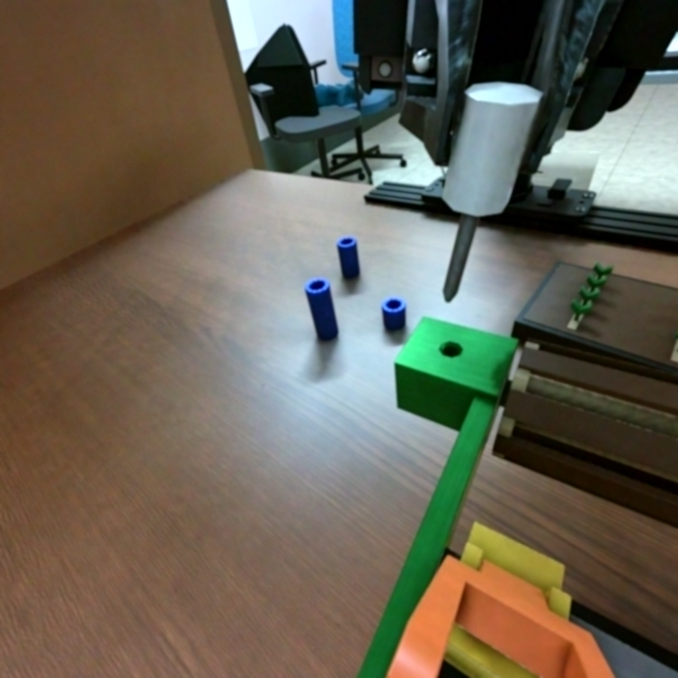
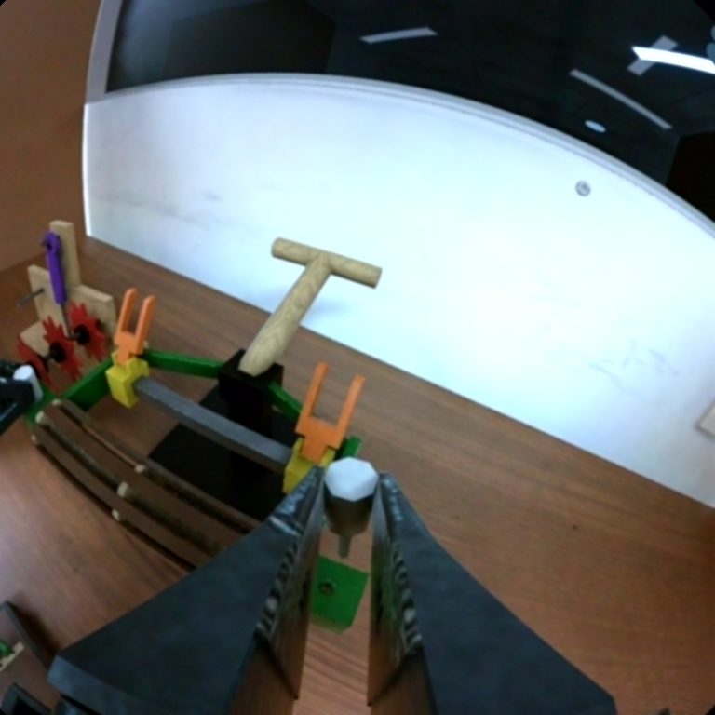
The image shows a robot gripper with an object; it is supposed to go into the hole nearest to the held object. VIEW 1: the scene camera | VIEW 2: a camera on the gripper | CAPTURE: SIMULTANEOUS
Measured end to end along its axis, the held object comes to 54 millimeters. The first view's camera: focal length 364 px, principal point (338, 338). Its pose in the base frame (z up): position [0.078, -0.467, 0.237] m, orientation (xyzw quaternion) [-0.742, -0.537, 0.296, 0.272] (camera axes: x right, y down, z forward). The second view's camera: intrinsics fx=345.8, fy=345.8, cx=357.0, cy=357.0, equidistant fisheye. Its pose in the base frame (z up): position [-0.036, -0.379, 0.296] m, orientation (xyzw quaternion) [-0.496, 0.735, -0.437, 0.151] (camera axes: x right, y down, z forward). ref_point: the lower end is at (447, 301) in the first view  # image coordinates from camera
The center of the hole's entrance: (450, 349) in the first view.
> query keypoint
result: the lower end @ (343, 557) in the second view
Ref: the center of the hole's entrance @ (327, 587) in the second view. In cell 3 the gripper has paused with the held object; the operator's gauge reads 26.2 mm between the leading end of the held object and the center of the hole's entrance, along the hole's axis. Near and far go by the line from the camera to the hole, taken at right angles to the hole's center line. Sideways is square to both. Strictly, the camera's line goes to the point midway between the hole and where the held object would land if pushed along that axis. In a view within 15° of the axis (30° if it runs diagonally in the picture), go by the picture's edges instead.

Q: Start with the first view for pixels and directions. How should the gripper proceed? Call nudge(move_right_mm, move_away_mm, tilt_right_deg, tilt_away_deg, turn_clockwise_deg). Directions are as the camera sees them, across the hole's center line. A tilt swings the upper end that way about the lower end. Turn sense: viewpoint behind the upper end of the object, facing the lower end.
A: nudge(2.2, 5.8, -8, 2, 0)
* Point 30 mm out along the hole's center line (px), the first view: (456, 280)
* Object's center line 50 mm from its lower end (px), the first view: (497, 115)
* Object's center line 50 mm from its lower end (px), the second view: (350, 486)
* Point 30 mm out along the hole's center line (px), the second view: (338, 566)
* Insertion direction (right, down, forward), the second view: [-0.21, 0.79, 0.57]
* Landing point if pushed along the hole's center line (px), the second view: (332, 576)
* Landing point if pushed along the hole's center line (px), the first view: (443, 360)

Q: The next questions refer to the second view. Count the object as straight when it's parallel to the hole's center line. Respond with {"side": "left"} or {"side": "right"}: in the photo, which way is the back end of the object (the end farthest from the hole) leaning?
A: {"side": "left"}

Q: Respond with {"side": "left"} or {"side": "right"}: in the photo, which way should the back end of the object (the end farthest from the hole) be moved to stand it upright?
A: {"side": "right"}
